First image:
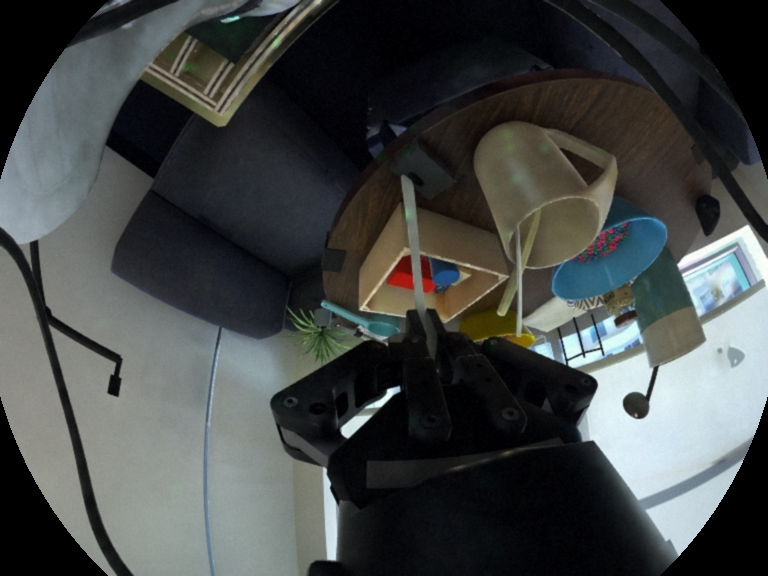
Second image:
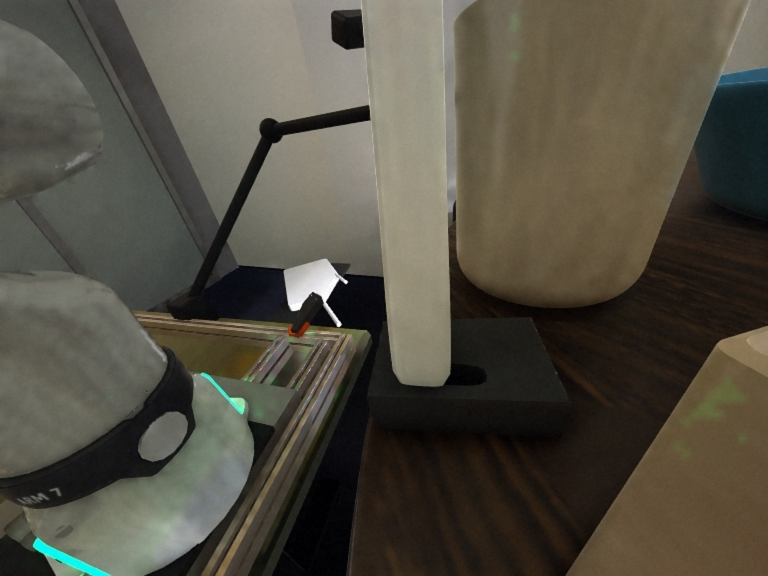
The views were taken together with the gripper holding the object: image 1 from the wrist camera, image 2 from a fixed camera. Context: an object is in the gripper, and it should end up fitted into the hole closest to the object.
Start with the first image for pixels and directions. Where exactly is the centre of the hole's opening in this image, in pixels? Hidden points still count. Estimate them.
(415, 179)

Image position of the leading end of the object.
(406, 178)

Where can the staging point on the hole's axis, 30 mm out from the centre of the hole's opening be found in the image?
(419, 201)

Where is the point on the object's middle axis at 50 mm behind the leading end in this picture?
(411, 221)

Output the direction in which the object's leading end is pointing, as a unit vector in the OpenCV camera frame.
[-0.02, -0.89, 0.45]

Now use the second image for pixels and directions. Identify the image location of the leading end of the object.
(421, 381)

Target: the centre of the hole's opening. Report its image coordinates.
(449, 374)

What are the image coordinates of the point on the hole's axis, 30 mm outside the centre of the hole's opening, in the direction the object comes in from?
(446, 283)

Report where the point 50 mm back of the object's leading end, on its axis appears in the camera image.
(411, 199)

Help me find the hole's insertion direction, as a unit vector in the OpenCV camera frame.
[0.15, 0.84, 0.52]

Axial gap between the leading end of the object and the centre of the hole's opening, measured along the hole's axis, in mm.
1.4 mm

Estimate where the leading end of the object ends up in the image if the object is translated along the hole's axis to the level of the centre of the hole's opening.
(422, 385)

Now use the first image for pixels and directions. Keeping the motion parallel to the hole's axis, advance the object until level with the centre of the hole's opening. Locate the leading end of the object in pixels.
(406, 177)

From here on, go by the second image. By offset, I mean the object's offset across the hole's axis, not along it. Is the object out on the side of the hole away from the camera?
No

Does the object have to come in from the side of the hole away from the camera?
No

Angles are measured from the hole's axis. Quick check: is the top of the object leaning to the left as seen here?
No.

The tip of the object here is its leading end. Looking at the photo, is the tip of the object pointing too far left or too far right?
It's pointing too far left.

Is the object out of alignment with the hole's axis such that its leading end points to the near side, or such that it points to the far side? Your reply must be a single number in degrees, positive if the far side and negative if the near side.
3
